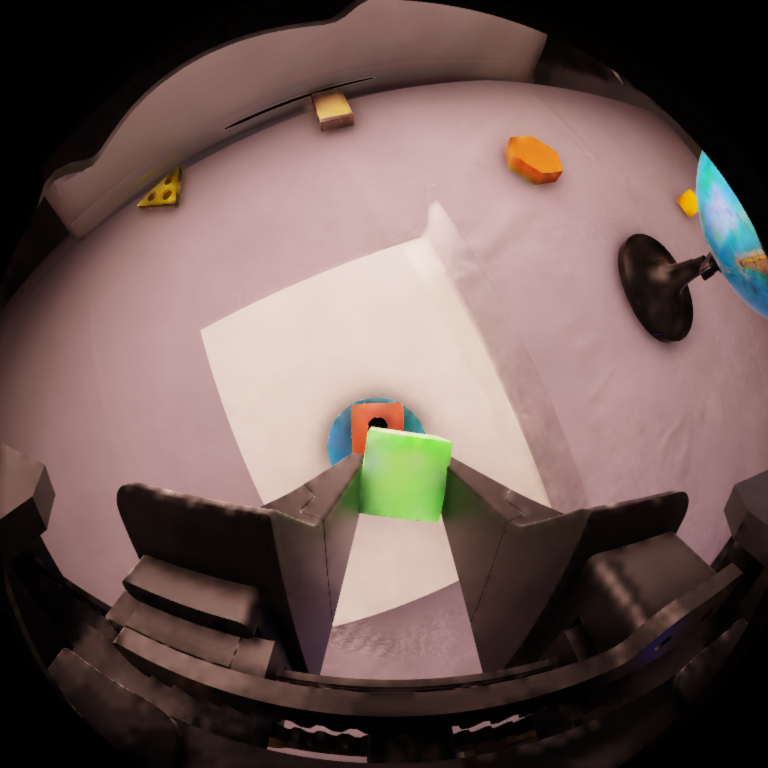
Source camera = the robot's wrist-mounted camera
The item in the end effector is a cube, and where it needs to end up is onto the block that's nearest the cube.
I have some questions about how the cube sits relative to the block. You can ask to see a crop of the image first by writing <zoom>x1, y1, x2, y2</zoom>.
<zoom>290, 360, 500, 570</zoom>
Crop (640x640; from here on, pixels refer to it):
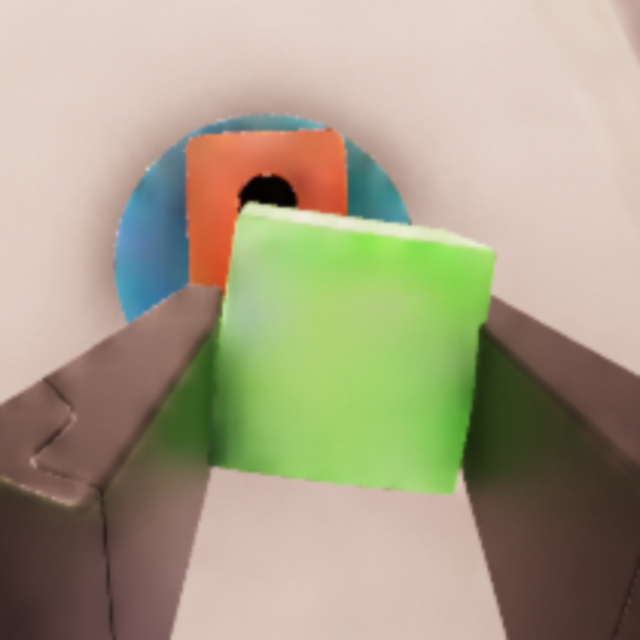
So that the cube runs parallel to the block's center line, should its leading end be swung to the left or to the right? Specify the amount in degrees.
Left, 1°
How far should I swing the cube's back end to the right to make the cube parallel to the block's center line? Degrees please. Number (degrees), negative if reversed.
1
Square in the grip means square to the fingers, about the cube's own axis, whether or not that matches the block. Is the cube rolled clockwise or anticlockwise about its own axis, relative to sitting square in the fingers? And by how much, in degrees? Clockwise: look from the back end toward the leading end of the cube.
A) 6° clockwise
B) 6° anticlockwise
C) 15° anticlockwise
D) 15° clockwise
A
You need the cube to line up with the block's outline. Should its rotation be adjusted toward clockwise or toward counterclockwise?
It should be adjusted toward counterclockwise.
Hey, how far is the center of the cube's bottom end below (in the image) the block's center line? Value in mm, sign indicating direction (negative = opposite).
4.4
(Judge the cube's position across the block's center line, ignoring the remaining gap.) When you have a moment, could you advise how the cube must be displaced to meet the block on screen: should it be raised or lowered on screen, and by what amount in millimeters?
Raised, 4.4 mm
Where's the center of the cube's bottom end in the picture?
[333, 318]
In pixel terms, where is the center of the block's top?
[269, 266]
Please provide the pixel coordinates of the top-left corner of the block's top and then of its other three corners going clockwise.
[183, 133], [345, 127], [355, 395], [194, 401]
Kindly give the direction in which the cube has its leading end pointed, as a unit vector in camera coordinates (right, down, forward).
[-0.01, 0.09, 1.00]
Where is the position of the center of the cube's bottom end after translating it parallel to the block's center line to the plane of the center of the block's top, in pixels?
[320, 293]
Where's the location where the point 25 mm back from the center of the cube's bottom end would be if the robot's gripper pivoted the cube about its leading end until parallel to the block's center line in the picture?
[350, 351]
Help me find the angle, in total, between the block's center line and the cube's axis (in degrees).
2°
